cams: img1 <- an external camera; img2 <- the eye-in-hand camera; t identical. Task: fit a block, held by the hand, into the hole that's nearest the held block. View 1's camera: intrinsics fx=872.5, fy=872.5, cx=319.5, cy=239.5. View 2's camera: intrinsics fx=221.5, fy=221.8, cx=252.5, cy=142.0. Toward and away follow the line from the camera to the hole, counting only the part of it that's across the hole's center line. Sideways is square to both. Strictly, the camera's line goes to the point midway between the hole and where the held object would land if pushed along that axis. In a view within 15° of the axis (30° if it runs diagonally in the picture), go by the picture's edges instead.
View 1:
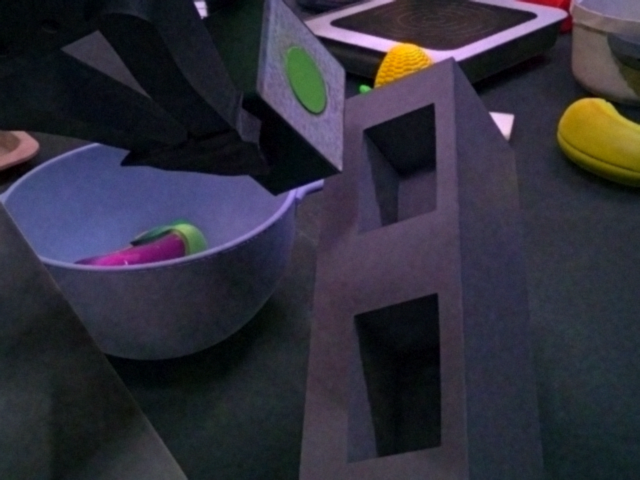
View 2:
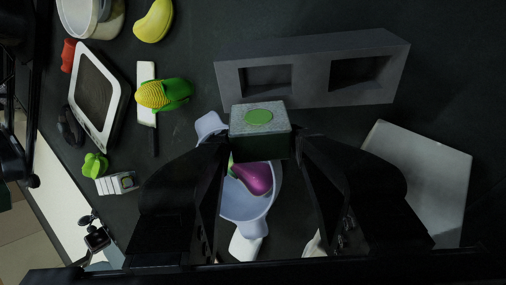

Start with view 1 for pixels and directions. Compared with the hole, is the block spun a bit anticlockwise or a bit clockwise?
clockwise

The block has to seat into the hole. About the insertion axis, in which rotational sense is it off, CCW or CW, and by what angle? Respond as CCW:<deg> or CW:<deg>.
CW:2

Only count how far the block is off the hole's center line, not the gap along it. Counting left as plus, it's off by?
12.0 mm

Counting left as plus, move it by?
-12.0 mm

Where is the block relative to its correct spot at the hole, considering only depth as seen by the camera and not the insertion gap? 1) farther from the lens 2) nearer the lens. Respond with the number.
1

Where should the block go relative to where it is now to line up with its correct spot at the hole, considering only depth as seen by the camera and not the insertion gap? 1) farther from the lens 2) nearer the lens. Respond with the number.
2

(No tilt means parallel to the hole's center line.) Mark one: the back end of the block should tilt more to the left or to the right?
right

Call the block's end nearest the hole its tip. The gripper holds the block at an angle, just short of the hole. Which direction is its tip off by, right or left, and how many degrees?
Right, 4 degrees

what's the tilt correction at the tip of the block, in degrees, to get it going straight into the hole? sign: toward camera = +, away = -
+5°

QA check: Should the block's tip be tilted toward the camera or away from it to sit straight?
The tip should be tilted 5° toward the camera.

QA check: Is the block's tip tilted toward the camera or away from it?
The tip is tilted 5° away from the camera.

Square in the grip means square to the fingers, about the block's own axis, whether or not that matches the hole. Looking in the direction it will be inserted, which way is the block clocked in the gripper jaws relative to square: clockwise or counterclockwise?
Counterclockwise

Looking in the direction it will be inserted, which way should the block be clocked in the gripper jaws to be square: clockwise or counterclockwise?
Clockwise

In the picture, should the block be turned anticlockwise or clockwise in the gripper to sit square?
clockwise
